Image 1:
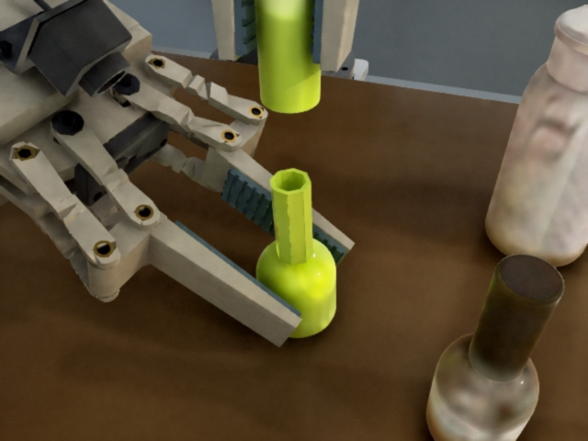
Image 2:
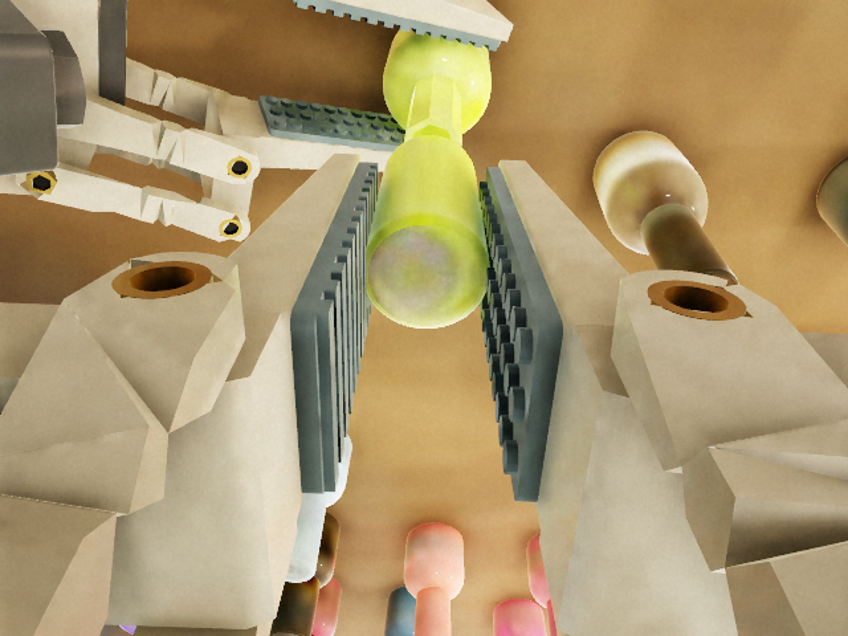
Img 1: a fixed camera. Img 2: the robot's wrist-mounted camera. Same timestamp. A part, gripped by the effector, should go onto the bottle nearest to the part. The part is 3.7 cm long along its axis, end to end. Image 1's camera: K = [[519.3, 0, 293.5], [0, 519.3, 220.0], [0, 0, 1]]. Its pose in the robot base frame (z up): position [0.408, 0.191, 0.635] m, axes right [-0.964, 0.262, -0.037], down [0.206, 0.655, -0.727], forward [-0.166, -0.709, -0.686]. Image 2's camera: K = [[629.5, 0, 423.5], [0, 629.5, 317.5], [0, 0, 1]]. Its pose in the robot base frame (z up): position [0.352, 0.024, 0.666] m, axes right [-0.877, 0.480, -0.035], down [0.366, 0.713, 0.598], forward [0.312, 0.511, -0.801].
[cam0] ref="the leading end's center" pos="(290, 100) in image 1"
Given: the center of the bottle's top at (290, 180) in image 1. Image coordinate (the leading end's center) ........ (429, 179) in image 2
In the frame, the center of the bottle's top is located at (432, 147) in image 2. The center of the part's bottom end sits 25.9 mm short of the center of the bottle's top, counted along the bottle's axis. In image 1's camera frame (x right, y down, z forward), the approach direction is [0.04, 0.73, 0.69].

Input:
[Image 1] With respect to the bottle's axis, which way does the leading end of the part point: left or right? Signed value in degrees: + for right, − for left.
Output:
-2
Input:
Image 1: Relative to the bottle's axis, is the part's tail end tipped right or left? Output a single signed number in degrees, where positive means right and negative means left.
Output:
+2
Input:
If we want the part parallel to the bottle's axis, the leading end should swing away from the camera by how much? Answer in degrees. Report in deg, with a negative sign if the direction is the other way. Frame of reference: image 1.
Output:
+4
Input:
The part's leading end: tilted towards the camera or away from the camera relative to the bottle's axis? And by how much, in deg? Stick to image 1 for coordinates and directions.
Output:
towards, 4°
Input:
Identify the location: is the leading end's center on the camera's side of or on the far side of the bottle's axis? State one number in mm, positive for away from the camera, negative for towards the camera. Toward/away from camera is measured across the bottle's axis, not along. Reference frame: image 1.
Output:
+4
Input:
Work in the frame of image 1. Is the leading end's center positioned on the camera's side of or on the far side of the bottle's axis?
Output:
far side
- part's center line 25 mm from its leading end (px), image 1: (289, 9)
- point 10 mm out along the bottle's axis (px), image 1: (288, 154)
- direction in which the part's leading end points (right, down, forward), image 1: [0.01, 0.77, 0.64]
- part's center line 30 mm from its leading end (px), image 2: (426, 254)
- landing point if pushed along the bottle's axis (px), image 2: (432, 128)
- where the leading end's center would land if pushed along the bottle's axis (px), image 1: (293, 172)
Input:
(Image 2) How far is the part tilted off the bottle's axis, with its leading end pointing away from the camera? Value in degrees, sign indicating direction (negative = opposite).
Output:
+4
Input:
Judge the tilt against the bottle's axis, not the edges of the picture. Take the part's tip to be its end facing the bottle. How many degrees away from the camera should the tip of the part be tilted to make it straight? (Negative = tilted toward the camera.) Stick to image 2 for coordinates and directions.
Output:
-4°
